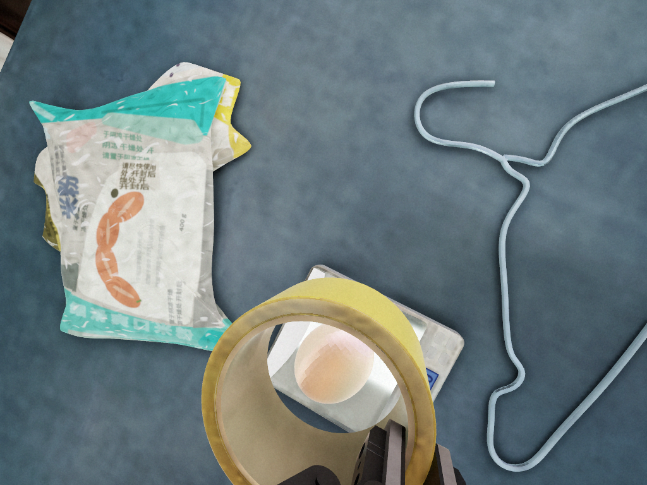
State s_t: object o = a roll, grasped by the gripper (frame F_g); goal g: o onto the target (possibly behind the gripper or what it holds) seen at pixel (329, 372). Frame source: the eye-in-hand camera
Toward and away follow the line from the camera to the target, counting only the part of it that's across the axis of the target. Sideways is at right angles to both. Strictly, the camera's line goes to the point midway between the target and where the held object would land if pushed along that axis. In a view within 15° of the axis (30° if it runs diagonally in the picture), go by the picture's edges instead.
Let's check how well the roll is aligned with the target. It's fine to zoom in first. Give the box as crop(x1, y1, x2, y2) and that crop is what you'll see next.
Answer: crop(150, 185, 450, 485)
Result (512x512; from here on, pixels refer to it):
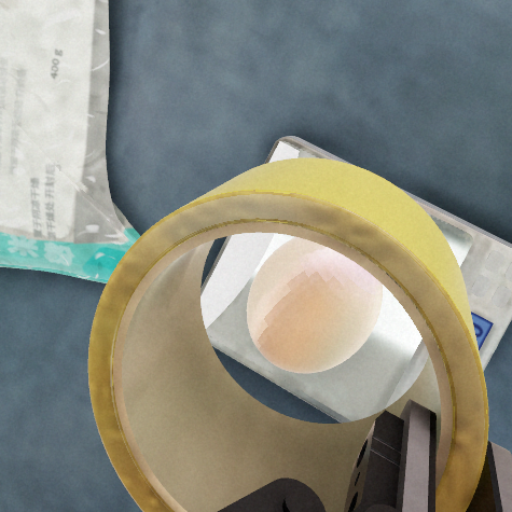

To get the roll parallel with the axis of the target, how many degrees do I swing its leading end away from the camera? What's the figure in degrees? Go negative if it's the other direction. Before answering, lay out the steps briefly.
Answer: If it were straight, the roll would be seen about 21° from end-on
It's seen about 26° from end-on
Its back end leans 26 - 21 = 5° farther from the camera, so its leading end points closer to the camera
=> 5

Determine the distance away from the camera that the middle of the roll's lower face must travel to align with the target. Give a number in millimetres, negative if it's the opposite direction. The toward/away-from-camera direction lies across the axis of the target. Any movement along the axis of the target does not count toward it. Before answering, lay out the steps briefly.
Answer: Leading end at [312, 306], target at [306, 319]
Gap along the axis ≈ 10.5 mm
Pushed straight on, it lands at [316, 296]
Its miss has a component of 25.4 px closer to the camera
Scale that way ≈ 2.75 px/mm
Offset = 25.4 / 2.75 = 9.2 mm
=> 9.2

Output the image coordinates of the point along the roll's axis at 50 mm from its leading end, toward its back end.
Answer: [272, 390]

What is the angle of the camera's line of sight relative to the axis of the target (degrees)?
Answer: 22 degrees

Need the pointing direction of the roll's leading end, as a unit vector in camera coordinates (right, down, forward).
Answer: [0.22, -0.05, 0.97]

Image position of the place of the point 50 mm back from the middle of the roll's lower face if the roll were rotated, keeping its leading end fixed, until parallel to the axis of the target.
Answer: [281, 374]

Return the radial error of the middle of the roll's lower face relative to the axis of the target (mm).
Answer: 9.3 mm
